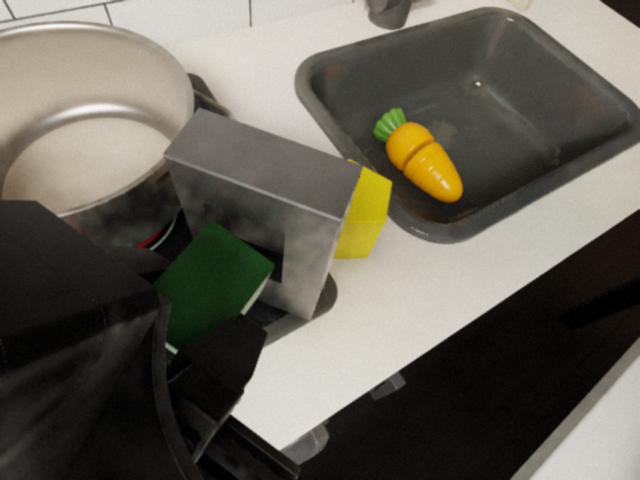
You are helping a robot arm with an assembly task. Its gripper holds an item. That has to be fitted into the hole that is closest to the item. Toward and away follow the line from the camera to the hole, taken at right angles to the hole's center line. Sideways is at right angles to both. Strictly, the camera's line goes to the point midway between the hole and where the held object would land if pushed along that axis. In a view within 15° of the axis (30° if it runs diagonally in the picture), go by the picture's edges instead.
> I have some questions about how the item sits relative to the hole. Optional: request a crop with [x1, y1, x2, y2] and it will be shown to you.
[60, 80, 330, 350]
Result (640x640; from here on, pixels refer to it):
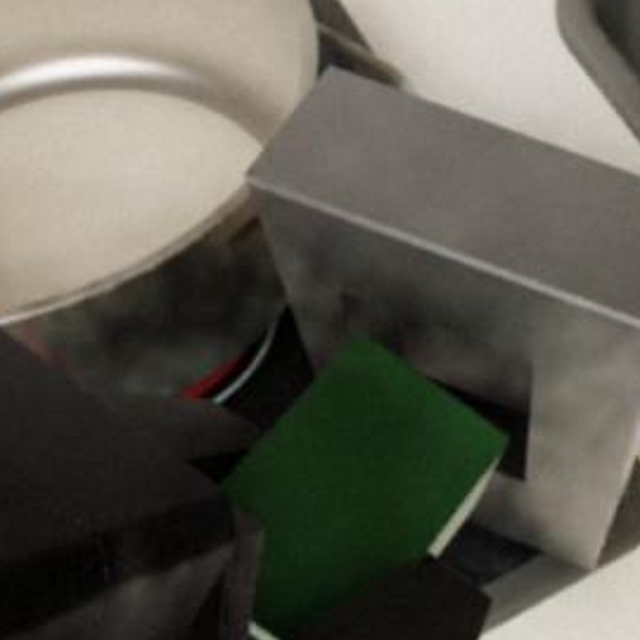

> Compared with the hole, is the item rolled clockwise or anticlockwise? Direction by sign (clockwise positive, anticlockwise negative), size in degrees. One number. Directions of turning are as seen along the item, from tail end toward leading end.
11.0

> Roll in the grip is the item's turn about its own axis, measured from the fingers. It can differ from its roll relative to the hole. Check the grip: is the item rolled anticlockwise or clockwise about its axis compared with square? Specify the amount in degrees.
7.0° clockwise

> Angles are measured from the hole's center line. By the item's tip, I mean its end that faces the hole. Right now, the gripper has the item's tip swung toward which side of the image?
Right

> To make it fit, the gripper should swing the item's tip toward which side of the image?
Left

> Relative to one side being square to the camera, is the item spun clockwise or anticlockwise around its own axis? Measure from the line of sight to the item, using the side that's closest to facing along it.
Anticlockwise
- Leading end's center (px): (425, 426)
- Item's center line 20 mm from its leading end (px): (342, 529)
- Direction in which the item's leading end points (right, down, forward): [0.52, -0.73, 0.45]
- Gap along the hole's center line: 5.5 mm
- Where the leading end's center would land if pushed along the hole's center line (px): (440, 398)
